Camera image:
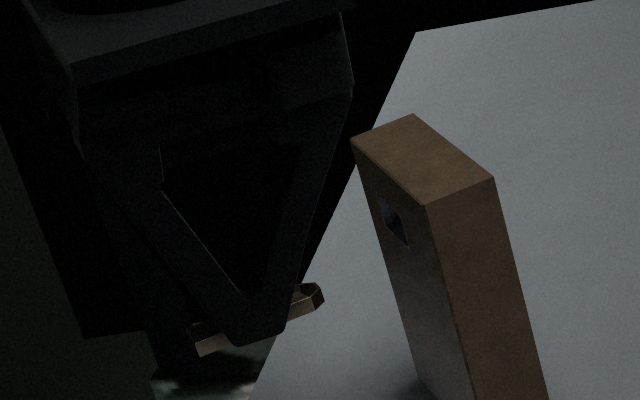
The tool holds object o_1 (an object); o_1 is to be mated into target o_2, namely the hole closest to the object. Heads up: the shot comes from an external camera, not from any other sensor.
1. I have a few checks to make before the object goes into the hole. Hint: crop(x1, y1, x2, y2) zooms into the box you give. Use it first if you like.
crop(100, 20, 480, 400)
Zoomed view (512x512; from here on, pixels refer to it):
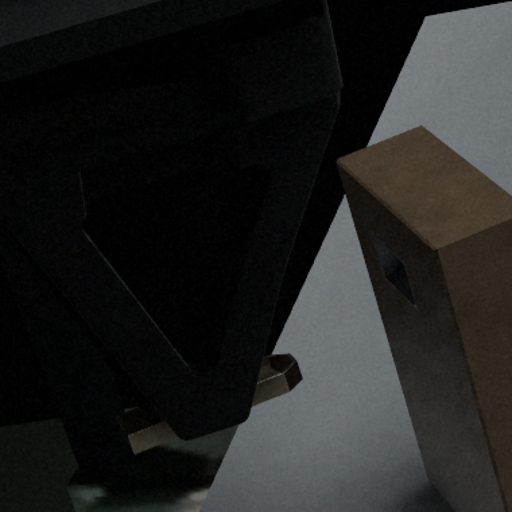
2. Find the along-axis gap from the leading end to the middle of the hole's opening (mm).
26.7 mm
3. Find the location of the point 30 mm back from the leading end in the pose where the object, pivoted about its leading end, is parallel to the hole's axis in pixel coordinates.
(160, 423)
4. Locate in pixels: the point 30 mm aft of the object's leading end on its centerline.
(159, 421)
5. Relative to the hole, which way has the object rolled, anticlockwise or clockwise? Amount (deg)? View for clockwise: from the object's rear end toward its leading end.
Anticlockwise, 6°
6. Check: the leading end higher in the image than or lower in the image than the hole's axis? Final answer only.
Lower
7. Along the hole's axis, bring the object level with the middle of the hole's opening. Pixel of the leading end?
(415, 316)
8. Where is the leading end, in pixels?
(296, 366)
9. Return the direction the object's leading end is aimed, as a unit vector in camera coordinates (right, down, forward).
[0.92, -0.36, 0.18]
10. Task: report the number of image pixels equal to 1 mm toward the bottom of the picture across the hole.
4.9
